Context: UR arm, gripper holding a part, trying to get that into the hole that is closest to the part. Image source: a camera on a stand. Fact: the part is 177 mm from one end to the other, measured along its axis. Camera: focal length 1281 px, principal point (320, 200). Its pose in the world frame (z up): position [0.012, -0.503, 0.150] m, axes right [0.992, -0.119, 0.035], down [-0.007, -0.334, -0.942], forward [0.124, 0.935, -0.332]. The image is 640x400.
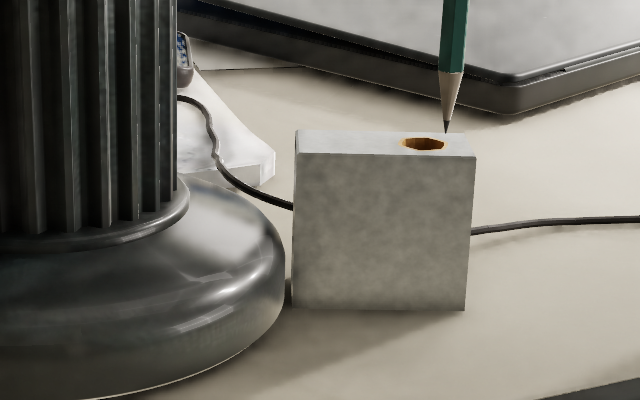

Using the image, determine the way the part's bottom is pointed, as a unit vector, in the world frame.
[-0.01, 0.00, -1.00]
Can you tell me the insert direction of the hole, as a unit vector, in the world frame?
[0.00, 0.00, -1.00]
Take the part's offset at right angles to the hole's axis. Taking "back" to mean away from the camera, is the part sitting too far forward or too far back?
too far forward
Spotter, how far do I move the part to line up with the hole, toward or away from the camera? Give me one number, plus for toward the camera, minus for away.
-3.3 mm
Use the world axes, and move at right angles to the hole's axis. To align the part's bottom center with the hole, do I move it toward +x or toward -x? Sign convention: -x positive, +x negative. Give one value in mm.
5.2
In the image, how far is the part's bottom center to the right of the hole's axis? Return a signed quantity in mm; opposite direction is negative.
6.1
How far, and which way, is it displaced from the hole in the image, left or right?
6.1 mm right
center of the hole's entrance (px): (423, 143)
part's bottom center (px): (445, 133)
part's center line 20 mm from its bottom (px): (451, 63)
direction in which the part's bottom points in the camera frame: [-0.05, 0.94, 0.33]
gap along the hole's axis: 4.3 mm
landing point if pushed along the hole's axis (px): (444, 148)
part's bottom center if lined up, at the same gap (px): (424, 128)
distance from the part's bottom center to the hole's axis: 6.9 mm
